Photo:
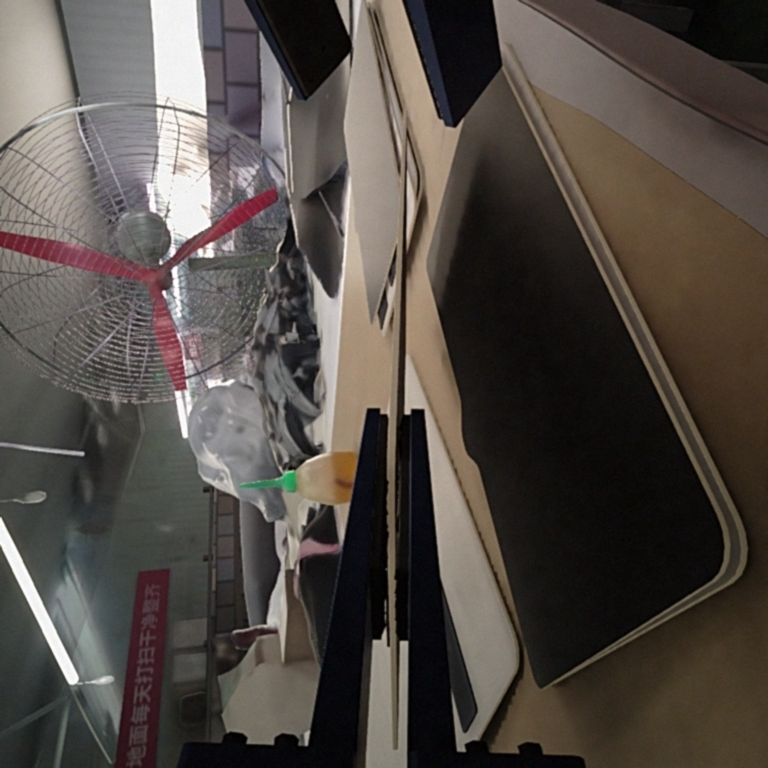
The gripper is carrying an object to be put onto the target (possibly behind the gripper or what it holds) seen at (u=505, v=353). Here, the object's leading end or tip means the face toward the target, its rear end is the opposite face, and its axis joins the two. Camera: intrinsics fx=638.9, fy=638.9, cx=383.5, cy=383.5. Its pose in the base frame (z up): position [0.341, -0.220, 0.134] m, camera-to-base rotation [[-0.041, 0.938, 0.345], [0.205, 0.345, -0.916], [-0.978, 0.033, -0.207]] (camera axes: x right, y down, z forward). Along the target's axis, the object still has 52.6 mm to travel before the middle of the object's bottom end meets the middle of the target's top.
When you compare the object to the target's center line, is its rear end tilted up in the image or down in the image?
up
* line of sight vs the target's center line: 67.2°

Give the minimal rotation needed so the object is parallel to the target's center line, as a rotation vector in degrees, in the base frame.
[-14, -3, 0]
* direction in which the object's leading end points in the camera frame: [1.00, 0.01, -0.04]
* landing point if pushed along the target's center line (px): (505, 375)

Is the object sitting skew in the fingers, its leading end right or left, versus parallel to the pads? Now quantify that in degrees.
Can't tell exactly from this view: somewhere between 71.0° right and 102.0° right. I'd look again from closer, or from another side.

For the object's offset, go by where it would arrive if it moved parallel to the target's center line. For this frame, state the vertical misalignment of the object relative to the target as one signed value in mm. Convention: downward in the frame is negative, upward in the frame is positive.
-11.2 mm

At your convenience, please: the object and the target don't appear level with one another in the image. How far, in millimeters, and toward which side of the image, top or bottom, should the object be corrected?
Toward the top, 11.2 mm

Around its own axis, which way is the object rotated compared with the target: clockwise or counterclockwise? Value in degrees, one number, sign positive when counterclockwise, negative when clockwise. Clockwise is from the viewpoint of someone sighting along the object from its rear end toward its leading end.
14.0

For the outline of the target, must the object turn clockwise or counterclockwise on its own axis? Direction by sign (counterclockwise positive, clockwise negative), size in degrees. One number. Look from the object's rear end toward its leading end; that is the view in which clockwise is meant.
-14.0

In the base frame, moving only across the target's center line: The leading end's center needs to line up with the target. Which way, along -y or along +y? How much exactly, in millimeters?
-y, 2.6 mm

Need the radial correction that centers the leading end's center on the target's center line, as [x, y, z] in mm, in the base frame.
[-10.9, -2.6, 0.0]

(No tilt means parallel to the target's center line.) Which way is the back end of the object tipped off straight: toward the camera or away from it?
The back end is tipped away from the camera.

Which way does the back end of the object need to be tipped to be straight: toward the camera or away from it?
The back end needs to be tipped toward the camera.
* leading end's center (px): (403, 379)

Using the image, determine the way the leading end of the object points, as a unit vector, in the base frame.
[-0.05, 0.25, -0.97]

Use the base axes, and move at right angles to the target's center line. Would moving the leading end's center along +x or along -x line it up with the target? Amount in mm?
-x, 10.9 mm
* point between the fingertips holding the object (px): (395, 447)
